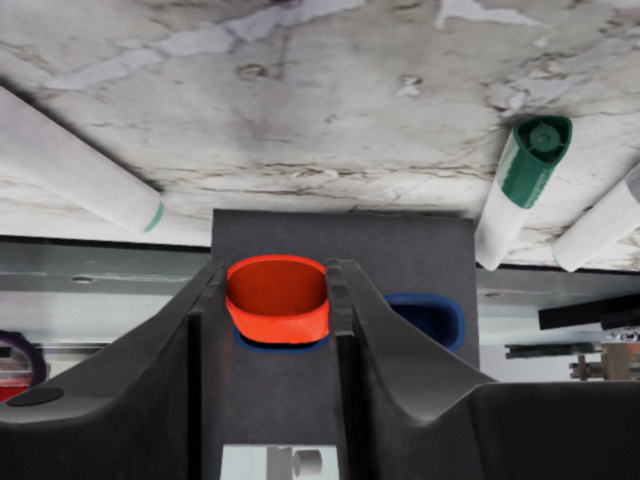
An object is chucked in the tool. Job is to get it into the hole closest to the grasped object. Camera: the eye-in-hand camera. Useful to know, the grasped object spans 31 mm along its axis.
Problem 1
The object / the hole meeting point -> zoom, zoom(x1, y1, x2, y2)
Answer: zoom(170, 220, 340, 390)
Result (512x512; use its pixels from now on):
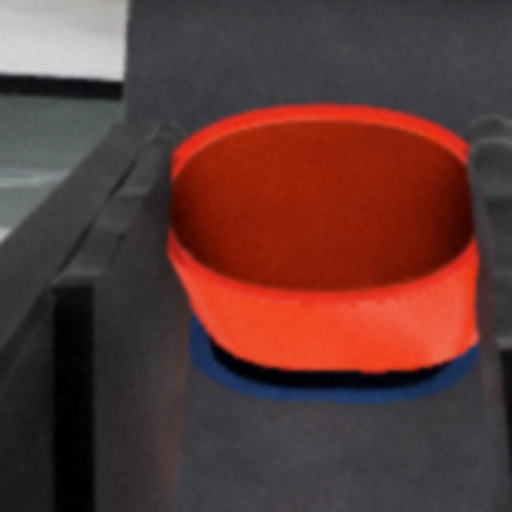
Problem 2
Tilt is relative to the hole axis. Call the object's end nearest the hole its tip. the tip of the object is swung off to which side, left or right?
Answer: right
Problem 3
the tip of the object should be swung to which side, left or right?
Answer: left
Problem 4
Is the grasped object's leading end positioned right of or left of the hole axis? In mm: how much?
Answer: 0.5 mm right
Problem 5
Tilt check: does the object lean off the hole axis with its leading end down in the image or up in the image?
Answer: Down
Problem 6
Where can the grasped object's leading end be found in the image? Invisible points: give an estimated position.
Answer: [346, 278]
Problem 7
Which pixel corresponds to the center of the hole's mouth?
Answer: [335, 304]
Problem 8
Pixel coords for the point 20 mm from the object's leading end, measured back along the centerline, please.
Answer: [333, 232]
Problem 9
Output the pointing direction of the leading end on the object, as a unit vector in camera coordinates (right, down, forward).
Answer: [0.00, 0.30, 0.96]
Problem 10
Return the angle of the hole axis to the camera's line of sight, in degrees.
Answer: 5.9
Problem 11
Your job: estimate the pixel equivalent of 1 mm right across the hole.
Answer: 9.7
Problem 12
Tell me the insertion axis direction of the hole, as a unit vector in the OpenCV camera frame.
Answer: [-0.08, 0.23, 0.97]
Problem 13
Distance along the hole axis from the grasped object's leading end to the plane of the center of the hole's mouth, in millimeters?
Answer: Can't tell exactly from nearly end-on: about 14 to 35 mm. A look from the side would settle it.
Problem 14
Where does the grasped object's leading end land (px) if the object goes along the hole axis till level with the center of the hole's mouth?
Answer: [340, 306]
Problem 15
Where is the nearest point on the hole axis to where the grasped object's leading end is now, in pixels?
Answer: [341, 277]
